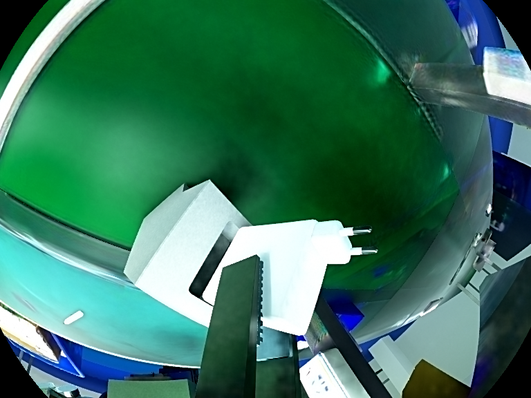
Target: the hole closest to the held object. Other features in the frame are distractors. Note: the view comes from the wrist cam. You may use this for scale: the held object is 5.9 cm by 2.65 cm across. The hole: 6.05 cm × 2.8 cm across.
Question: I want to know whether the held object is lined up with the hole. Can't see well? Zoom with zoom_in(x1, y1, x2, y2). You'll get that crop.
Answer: zoom_in(140, 100, 420, 380)
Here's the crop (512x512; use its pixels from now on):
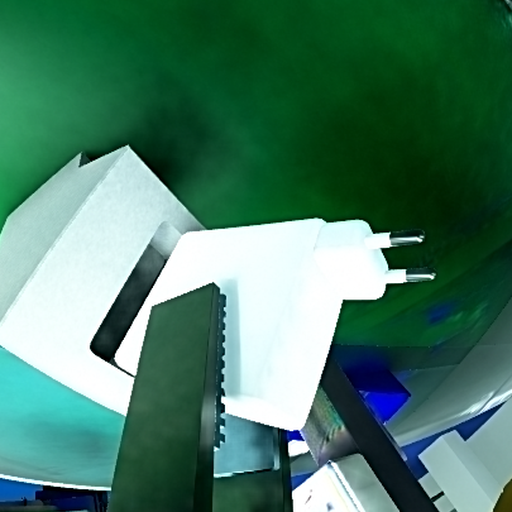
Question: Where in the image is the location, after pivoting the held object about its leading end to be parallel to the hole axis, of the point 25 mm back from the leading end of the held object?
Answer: x=215, y=315
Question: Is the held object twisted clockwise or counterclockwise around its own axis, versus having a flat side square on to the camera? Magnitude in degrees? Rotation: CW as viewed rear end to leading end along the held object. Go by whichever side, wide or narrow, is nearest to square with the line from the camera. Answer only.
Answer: 25° clockwise
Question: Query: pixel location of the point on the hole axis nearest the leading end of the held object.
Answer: x=159, y=300
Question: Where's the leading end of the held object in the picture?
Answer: x=169, y=309
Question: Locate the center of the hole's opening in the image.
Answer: x=152, y=299
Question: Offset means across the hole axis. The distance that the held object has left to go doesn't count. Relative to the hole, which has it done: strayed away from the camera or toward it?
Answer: away
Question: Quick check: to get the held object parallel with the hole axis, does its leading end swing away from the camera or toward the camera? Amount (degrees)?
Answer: 1° away
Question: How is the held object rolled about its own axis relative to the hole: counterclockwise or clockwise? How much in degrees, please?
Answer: 1° clockwise
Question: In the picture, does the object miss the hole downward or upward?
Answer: It misses downward in the picture.
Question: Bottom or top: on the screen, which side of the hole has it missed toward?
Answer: bottom
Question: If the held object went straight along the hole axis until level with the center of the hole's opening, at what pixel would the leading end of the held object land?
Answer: x=162, y=308
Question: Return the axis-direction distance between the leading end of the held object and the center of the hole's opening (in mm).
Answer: 4.7
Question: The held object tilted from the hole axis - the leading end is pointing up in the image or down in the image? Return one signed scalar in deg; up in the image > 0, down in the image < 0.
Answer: 0
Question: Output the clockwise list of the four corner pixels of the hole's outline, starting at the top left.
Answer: x=164, y=217, x=205, y=258, x=142, y=382, x=86, y=349
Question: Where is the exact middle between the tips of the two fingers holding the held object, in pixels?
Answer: x=217, y=328
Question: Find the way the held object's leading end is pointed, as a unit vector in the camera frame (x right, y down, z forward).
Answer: [-0.75, 0.16, 0.64]
